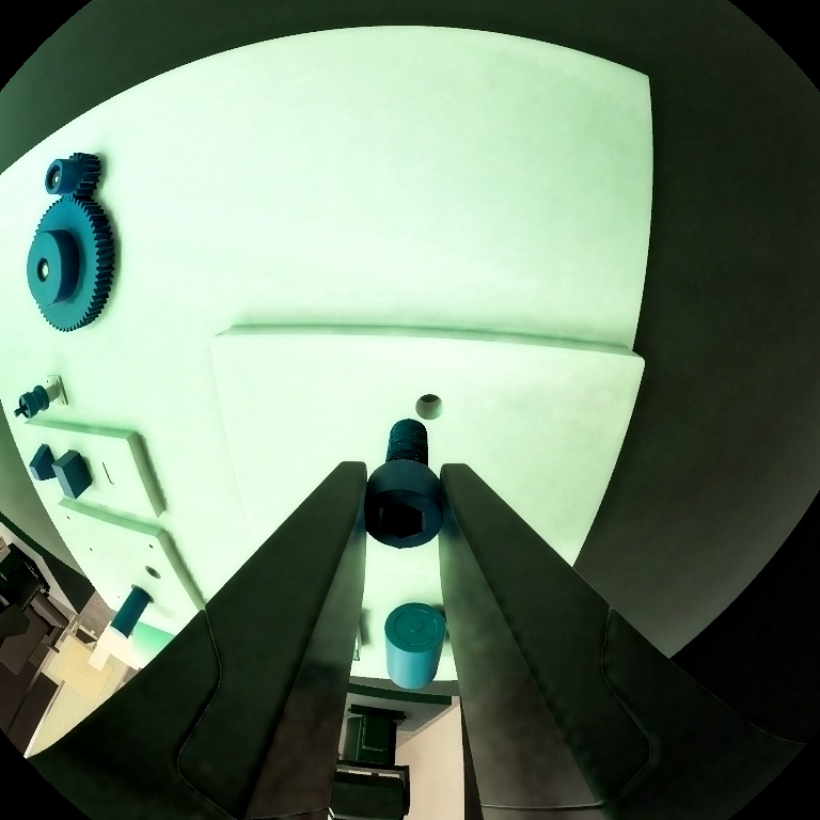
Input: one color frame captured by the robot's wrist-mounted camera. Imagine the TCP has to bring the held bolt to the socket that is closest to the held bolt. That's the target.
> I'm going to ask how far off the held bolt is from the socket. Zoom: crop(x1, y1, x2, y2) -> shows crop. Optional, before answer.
crop(280, 310, 540, 570)
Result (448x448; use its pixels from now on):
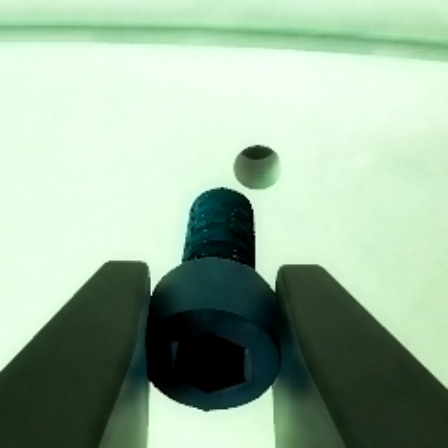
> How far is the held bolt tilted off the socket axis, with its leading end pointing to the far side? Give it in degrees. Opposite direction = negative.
0
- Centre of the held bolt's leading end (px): (222, 213)
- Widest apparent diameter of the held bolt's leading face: 65 px
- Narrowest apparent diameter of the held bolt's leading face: 56 px
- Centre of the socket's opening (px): (258, 168)
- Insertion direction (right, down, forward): [0.03, -0.42, 0.91]
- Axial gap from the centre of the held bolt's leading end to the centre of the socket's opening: 3.5 cm
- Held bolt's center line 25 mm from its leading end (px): (209, 342)
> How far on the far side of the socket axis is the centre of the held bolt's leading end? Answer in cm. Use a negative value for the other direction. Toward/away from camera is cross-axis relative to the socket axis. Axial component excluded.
-1.0
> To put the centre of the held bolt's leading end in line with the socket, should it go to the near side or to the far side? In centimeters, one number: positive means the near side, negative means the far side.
-1.0
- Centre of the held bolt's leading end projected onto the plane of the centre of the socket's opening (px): (228, 119)
